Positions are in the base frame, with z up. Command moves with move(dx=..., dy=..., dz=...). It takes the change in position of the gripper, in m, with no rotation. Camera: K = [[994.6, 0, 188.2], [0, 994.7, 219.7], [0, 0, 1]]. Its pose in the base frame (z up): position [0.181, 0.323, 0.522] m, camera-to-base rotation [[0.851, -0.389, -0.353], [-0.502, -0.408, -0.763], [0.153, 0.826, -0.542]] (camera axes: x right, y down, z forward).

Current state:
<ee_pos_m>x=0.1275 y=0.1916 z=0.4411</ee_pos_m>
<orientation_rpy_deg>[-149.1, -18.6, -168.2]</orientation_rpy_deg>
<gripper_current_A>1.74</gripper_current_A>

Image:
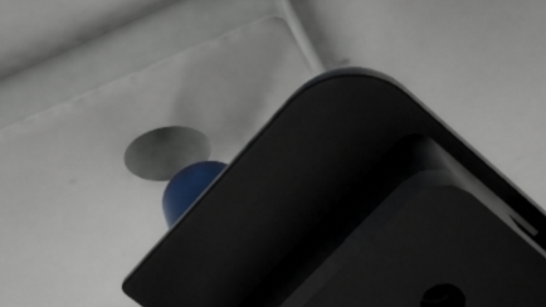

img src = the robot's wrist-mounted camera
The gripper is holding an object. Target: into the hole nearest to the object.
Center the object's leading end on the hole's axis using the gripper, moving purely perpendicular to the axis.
move(dx=-0.0055, dy=0.0007, dz=0.0000)
